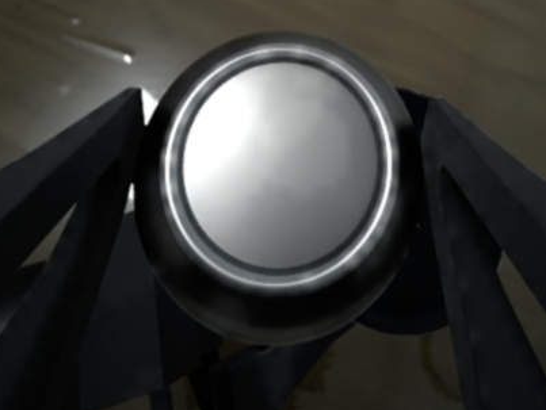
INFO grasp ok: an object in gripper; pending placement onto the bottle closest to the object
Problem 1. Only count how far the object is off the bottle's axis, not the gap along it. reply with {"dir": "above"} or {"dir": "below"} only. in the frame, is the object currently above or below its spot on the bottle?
{"dir": "above"}
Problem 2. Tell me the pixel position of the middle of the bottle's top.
[395, 193]
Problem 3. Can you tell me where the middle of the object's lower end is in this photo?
[281, 166]
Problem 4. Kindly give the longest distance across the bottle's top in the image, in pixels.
254 px
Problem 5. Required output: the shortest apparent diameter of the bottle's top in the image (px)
216 px
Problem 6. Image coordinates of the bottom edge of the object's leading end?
[274, 345]
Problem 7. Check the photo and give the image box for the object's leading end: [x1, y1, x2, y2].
[137, 39, 419, 344]
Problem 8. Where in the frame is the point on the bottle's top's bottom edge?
[408, 337]
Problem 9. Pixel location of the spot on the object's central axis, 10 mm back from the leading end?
[281, 155]
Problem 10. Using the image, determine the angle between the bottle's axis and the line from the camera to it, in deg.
15 degrees
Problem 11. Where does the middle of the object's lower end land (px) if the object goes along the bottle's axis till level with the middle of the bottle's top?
[280, 182]
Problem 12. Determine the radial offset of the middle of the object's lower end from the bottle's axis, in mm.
30.8 mm
